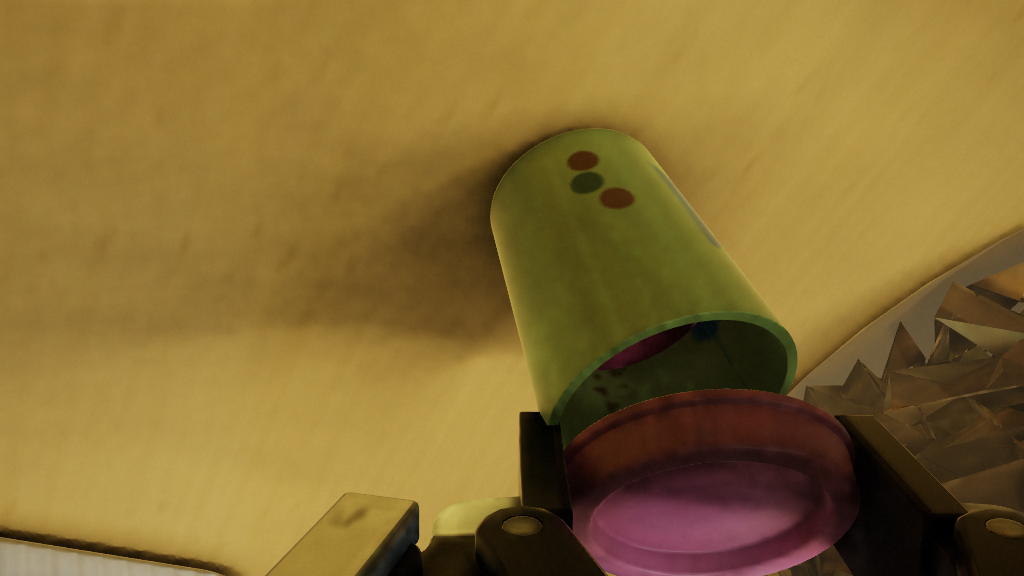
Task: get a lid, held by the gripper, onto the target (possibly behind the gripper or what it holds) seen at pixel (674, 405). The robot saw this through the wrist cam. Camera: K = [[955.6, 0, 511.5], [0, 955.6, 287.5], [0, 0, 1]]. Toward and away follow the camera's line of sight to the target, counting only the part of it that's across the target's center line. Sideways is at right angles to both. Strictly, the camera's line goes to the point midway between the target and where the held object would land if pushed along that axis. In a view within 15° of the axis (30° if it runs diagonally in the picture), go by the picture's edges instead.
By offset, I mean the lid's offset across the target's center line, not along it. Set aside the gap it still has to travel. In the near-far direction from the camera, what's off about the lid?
It's too far from the camera.
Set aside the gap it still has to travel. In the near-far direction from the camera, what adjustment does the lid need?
Move it nearer the camera.
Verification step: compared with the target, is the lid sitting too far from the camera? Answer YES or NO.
YES
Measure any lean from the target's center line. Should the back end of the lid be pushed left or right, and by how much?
Right, 15°
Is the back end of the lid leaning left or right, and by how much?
Left, 15°
